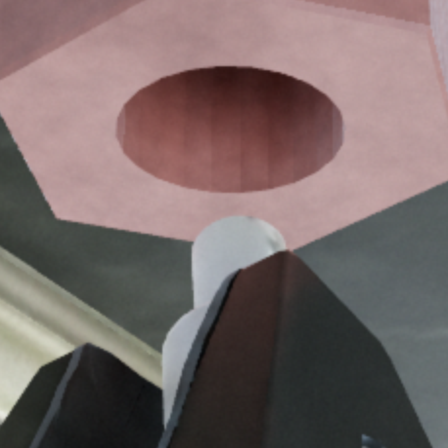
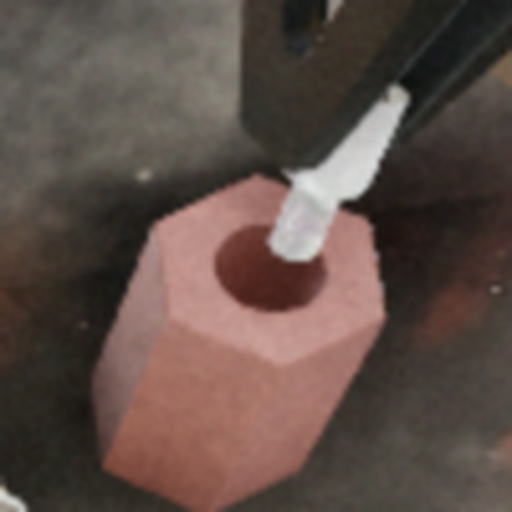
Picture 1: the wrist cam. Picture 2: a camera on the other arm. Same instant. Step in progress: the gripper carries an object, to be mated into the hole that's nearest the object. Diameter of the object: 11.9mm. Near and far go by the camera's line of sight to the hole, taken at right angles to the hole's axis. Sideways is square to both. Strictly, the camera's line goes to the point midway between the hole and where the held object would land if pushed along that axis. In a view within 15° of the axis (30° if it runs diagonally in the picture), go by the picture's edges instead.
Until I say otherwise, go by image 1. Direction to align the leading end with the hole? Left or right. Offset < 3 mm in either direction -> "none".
none
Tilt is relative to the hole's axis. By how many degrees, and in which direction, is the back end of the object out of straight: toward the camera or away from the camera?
17°, toward the camera
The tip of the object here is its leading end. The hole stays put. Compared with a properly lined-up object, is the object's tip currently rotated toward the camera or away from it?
The tip is rotated 17° away from the camera.
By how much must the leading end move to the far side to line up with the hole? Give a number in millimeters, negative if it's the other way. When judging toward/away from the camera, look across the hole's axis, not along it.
-3.6
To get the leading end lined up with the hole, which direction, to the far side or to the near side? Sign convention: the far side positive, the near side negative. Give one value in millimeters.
-3.6
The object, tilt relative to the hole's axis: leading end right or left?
Left
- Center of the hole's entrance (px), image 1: (230, 132)
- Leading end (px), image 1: (238, 247)
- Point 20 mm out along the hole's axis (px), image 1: (228, 367)
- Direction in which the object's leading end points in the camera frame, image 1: [-0.03, -0.66, 0.75]
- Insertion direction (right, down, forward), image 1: [0.02, -0.85, 0.52]
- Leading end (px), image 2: (291, 249)
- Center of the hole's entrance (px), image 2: (270, 268)
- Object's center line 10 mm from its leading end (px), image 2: (320, 185)
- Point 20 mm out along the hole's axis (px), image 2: (319, 167)
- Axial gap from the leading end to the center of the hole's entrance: 8.0 mm
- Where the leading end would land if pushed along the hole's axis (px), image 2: (272, 287)
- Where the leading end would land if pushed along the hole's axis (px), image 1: (239, 158)
